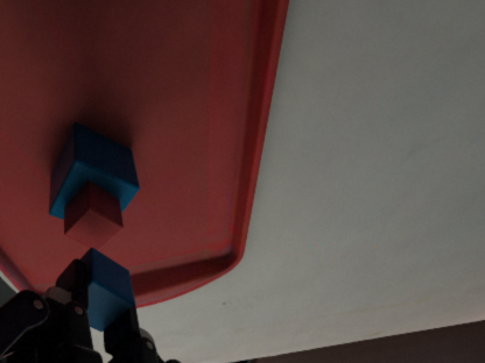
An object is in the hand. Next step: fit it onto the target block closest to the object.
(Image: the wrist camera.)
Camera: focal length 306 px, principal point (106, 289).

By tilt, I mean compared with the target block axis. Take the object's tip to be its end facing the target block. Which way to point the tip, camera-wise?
Toward the camera.

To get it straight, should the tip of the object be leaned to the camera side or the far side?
Lean it 13.1° to the camera side.

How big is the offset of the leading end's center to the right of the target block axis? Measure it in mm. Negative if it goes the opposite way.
-0.4

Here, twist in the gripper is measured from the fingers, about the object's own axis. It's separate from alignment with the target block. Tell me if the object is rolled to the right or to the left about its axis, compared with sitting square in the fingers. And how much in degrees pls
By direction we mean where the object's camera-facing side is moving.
0.7 deg right
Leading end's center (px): (95, 274)
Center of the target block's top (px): (93, 231)
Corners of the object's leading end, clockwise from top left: (91, 245), (130, 270), (99, 298), (61, 277)
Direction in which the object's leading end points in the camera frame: [-0.06, -0.67, 0.74]
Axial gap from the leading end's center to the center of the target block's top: 35.1 mm
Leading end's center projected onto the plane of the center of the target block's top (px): (93, 232)
